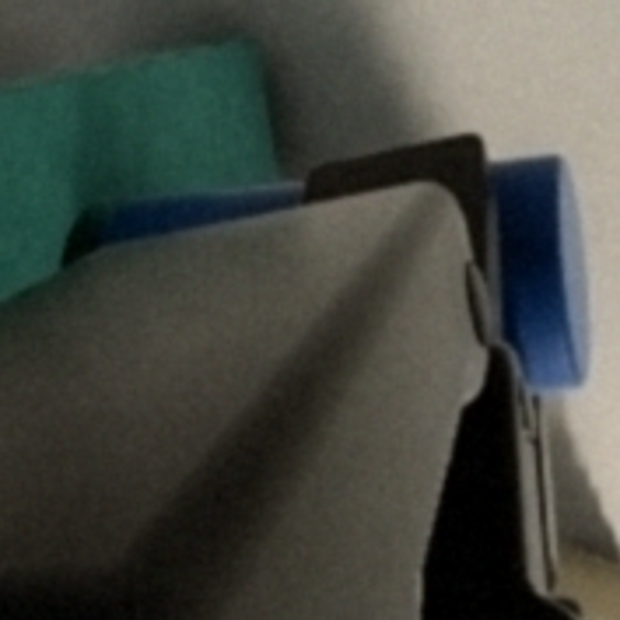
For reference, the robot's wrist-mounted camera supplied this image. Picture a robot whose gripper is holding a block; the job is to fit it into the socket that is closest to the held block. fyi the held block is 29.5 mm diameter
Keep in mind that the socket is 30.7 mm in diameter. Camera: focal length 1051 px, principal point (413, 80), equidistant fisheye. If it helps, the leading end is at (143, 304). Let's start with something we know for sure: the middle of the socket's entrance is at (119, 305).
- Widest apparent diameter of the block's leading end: 210 px
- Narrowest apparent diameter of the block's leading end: 103 px
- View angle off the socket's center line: 59.1 degrees
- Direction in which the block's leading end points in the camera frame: [-0.96, 0.13, 0.24]
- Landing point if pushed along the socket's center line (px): (126, 304)

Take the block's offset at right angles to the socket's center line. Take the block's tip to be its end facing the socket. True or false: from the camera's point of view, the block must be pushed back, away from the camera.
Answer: False

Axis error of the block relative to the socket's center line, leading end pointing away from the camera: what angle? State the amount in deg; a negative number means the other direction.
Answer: -0.1
